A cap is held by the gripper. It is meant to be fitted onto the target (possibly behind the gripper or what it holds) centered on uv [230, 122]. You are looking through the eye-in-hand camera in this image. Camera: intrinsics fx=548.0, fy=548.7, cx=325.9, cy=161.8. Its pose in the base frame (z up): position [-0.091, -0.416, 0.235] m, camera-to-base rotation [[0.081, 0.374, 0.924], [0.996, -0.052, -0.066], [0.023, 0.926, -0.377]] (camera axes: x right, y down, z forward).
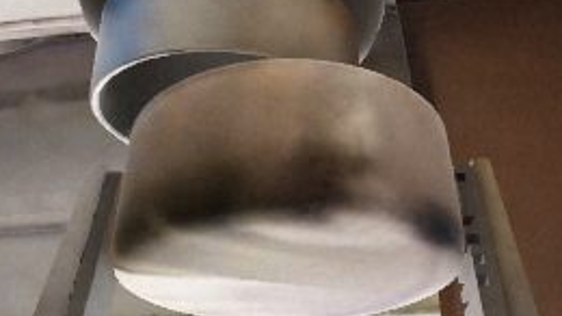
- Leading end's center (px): (291, 162)
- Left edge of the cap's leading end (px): (132, 157)
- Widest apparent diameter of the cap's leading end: 317 px
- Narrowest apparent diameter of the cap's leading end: 166 px
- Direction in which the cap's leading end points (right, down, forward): [-0.04, -0.86, 0.51]
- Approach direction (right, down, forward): [-0.02, -0.93, 0.38]
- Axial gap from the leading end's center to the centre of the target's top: 0.94 cm
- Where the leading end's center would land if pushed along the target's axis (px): (291, 123)

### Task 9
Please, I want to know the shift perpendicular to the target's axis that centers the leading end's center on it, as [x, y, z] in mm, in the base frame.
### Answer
[-2.6, -13.4, 0.0]

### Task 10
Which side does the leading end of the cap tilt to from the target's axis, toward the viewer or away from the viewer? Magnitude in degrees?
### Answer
8 deg away

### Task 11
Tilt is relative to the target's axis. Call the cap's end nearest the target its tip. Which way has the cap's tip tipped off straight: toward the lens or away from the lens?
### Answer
Away from the lens, by 8°.

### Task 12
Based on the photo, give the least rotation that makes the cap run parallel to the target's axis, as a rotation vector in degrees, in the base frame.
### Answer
[2, 8, 0]
